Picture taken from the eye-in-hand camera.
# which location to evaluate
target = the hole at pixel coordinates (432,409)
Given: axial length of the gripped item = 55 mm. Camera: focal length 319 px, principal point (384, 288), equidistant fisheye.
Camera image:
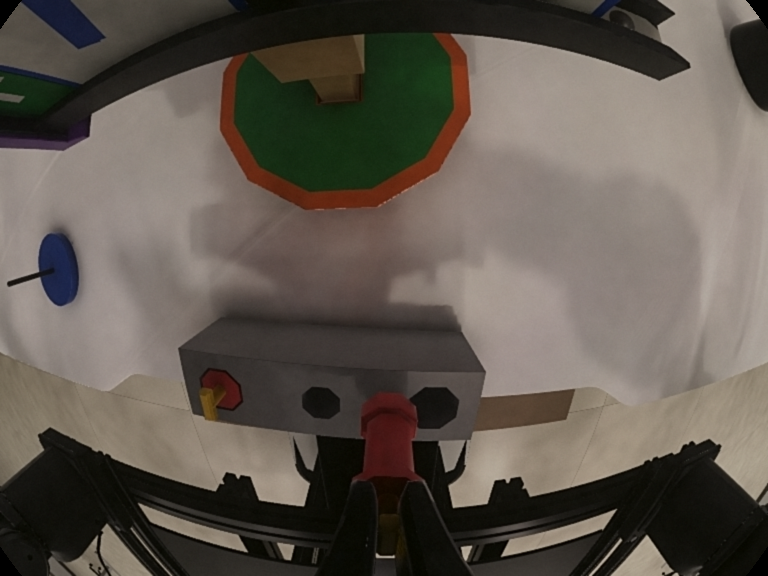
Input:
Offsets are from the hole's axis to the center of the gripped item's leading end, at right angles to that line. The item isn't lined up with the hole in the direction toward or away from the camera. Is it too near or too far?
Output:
Too near
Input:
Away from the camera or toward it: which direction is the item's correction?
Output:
Away from the camera.
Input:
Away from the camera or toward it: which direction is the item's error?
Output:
Toward the camera.
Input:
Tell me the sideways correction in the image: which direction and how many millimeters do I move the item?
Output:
Right, 17.0 mm
